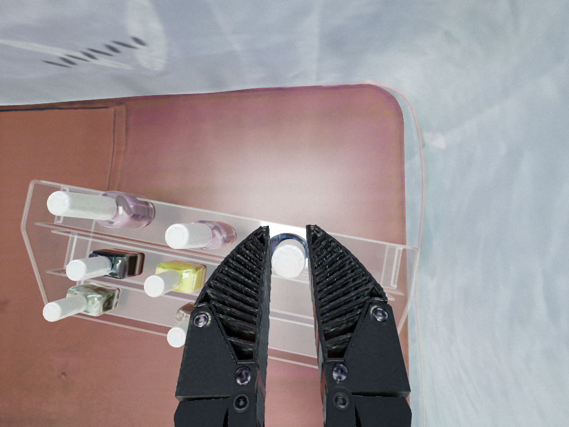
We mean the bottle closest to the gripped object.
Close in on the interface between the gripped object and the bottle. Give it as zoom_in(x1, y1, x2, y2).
zoom_in(220, 210, 320, 310)
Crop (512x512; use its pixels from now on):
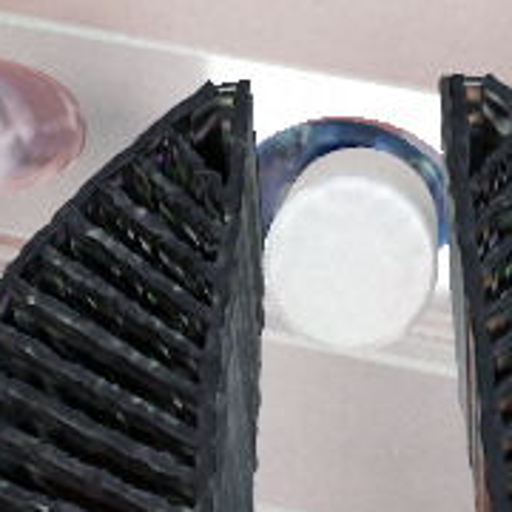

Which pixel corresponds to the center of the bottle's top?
(325, 223)

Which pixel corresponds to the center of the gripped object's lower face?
(359, 225)

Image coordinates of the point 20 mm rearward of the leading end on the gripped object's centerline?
(356, 240)

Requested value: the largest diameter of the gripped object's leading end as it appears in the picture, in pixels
156

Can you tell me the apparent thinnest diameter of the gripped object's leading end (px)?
153

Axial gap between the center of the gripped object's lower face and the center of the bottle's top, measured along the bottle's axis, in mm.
Hard to tell when looking along the axis: about 0 to 12 mm. A side view would settle it.

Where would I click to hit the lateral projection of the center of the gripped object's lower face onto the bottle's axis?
(325, 224)

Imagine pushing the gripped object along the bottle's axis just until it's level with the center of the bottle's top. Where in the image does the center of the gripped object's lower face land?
(360, 224)

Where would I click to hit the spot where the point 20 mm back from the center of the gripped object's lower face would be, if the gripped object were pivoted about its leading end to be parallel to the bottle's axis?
(350, 240)

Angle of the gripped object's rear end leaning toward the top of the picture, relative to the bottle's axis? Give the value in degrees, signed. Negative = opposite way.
0.2

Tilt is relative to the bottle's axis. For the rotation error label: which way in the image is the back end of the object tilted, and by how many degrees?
Right, 1.6°

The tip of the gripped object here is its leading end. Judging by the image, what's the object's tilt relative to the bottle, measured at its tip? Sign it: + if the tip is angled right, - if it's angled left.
-1.6°

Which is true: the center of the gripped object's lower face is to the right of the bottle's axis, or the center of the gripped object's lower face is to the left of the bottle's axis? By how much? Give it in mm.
4 mm right

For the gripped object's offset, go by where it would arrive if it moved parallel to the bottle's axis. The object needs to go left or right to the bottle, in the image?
Left
